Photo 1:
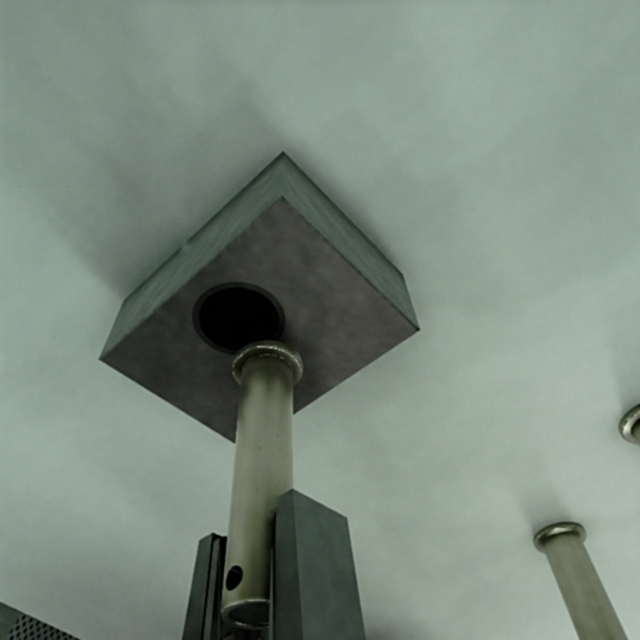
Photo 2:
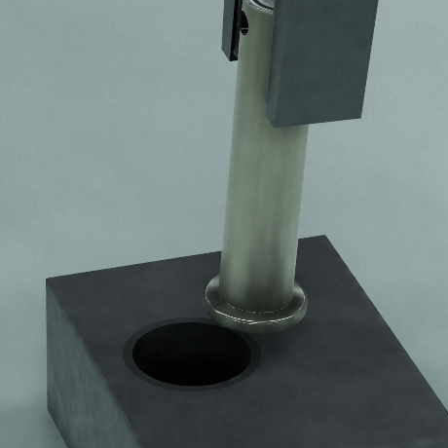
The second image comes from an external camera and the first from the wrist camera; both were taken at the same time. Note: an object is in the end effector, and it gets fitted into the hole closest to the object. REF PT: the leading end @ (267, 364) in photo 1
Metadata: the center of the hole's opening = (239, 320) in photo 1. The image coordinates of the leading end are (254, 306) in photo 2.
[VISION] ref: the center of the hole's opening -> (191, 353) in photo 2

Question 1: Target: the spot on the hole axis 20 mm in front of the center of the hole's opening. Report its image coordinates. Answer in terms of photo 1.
(232, 370)
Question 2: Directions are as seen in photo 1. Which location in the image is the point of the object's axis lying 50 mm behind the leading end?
(260, 544)
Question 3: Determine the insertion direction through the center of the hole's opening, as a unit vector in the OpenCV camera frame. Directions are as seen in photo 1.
[-0.05, -0.61, 0.79]
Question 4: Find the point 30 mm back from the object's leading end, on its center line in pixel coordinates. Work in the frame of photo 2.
(267, 163)
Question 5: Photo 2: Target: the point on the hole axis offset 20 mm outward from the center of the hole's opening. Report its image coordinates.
(193, 258)
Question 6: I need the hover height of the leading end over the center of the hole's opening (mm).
8.3 mm
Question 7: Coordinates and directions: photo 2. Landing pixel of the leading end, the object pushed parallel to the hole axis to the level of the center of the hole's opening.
(253, 345)
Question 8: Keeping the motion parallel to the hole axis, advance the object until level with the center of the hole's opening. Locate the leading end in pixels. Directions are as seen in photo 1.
(268, 344)
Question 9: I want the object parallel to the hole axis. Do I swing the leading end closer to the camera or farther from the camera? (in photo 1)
farther
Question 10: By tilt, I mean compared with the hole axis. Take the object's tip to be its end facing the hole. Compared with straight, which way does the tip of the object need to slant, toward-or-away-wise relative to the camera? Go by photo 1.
Away from the camera
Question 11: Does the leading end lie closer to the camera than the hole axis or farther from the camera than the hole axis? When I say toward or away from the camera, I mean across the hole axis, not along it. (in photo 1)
farther
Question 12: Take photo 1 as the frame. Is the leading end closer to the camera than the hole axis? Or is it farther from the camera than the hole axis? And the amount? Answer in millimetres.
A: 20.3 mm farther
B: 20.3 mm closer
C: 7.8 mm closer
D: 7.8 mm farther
D
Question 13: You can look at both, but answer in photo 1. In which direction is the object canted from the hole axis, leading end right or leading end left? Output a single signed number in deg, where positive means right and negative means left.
-1
